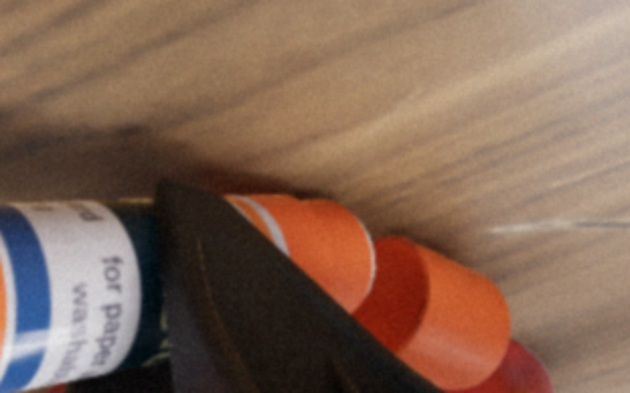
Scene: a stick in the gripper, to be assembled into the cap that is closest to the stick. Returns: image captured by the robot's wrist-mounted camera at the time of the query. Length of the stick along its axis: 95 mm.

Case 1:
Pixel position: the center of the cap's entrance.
[379, 296]
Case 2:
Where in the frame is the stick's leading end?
[334, 257]
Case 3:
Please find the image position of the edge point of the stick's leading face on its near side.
[377, 270]
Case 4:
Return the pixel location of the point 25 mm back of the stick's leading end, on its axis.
[246, 268]
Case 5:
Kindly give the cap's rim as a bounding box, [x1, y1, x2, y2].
[337, 241, 425, 356]
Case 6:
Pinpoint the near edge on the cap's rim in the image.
[421, 315]
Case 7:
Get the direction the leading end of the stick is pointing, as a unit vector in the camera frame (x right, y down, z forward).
[0.75, 0.05, 0.66]
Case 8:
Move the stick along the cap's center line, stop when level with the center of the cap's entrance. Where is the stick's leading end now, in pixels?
[377, 275]
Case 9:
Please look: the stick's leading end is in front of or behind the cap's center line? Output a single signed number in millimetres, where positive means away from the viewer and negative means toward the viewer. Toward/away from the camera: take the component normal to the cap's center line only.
2
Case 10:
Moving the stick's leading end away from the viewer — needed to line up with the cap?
no
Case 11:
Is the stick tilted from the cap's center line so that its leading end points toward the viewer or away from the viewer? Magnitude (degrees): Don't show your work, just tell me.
13° away
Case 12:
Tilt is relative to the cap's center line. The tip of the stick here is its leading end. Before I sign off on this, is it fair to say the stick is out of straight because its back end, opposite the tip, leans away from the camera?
No
